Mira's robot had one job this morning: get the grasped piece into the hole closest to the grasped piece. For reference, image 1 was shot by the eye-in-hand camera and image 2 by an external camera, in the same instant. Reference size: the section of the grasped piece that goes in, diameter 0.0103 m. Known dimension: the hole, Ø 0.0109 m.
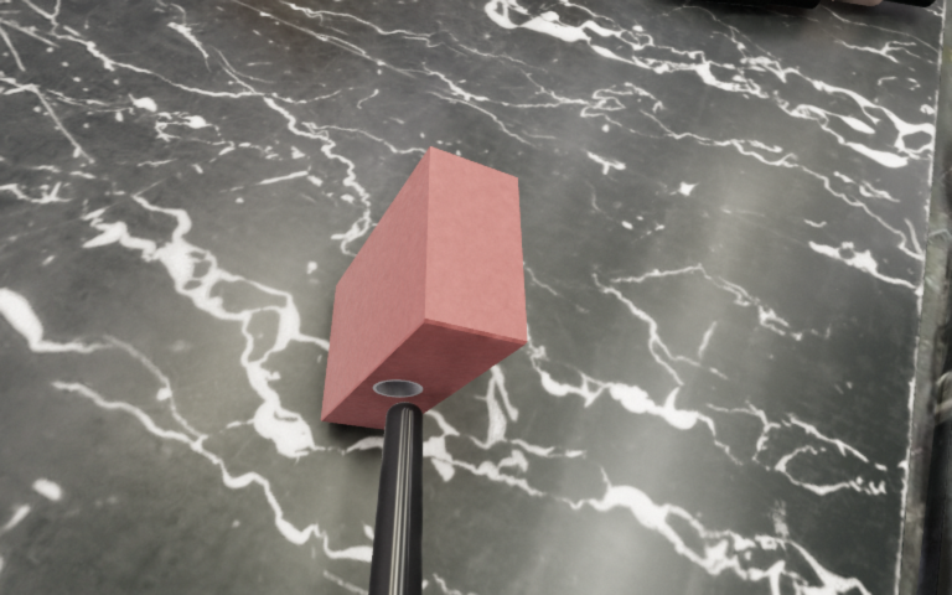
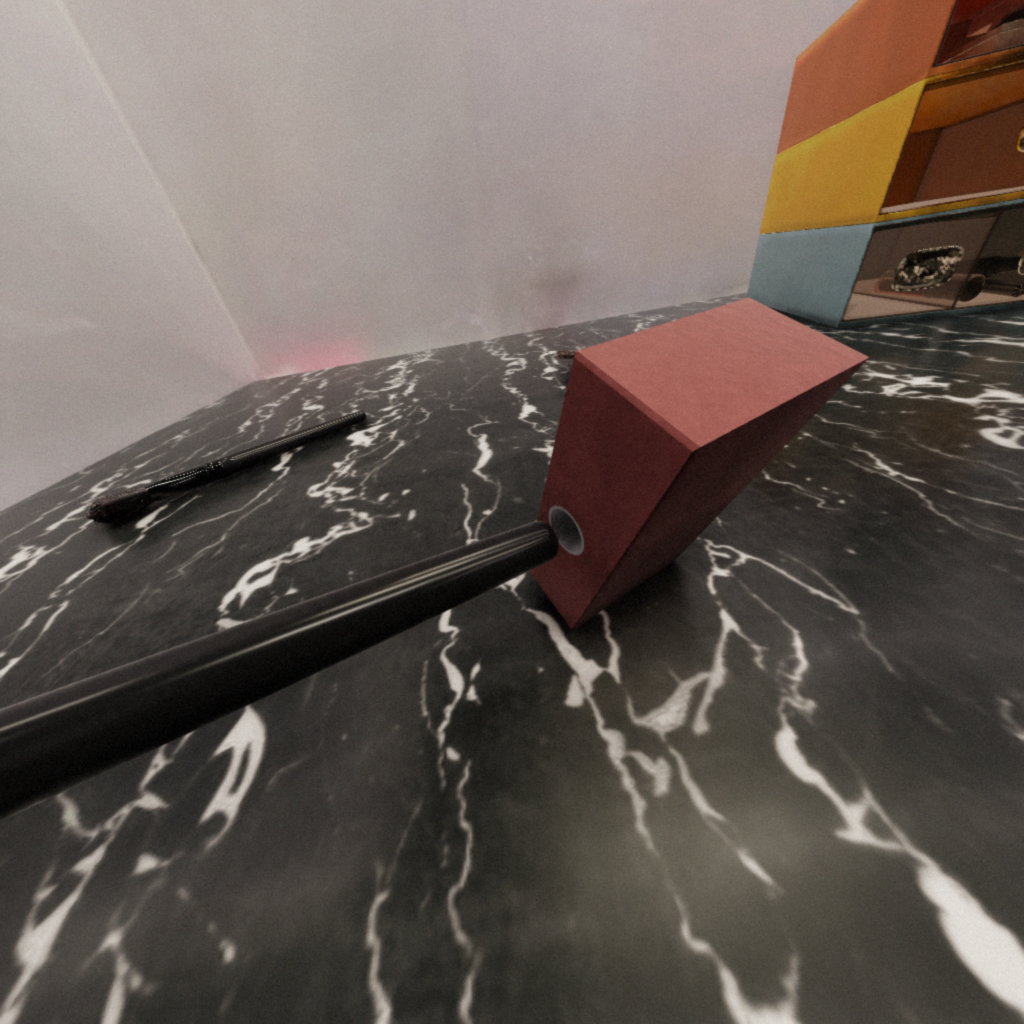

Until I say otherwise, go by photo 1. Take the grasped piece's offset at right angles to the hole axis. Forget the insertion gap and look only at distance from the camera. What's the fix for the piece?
Move it away from the camera.

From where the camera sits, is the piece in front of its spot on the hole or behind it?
in front

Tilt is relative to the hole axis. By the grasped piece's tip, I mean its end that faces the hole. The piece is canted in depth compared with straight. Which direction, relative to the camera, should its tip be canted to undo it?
Toward the camera

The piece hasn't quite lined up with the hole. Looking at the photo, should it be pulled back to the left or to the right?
It should be pulled back to the left.

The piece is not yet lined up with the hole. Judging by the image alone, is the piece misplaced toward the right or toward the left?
Toward the right

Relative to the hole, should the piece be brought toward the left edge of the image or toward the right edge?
It should be brought toward the left edge.
